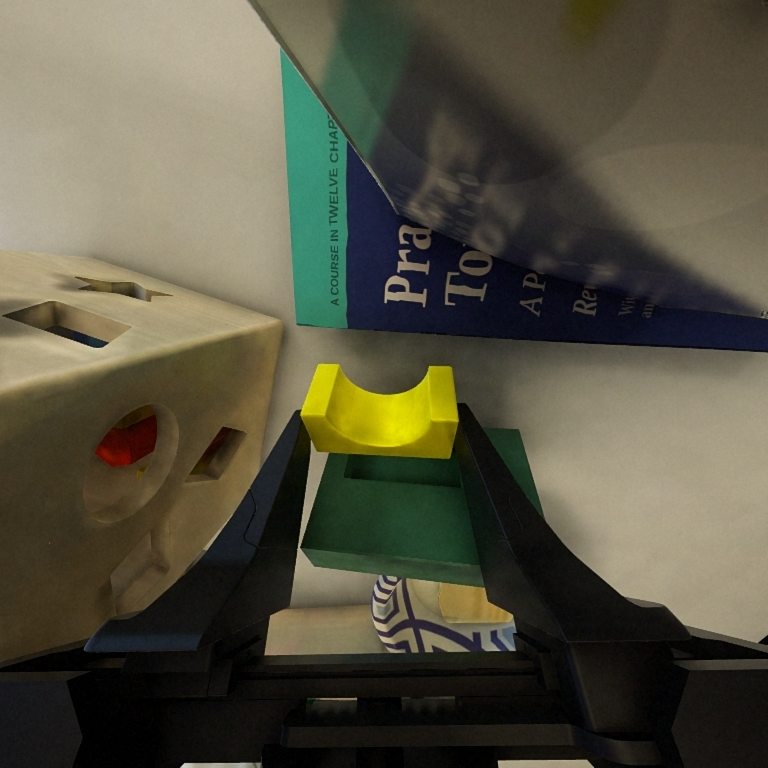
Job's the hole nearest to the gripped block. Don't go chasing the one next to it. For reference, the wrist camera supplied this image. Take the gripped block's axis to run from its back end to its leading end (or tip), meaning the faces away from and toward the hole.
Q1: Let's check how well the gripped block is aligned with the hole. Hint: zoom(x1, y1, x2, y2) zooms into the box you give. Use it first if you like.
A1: zoom(260, 260, 560, 560)
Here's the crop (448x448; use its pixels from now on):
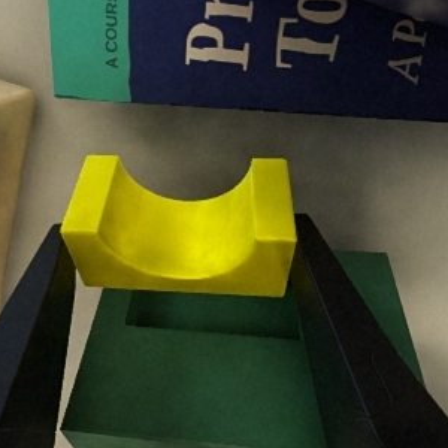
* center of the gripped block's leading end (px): (185, 251)
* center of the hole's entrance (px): (217, 292)
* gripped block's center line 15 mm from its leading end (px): (182, 222)
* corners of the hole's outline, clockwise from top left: (141, 252), (301, 261), (309, 340), (123, 325)
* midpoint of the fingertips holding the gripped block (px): (173, 225)
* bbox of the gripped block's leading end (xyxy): [83, 213, 284, 298]
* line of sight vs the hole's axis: 33°
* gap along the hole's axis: 24.7 mm
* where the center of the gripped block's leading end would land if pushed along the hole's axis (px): (189, 295)
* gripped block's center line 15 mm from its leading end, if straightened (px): (182, 220)
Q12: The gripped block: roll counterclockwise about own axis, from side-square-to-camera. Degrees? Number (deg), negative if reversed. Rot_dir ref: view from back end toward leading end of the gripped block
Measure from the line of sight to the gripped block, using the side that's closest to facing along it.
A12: -9
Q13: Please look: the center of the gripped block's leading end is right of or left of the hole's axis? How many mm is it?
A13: 9.9 mm left
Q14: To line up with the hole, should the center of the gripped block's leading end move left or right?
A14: right
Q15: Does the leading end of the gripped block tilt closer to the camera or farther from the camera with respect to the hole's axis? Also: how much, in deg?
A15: 4° farther
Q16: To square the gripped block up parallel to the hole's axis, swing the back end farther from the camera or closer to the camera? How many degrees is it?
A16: 4° farther
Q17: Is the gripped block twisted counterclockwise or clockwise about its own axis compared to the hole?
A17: counterclockwise
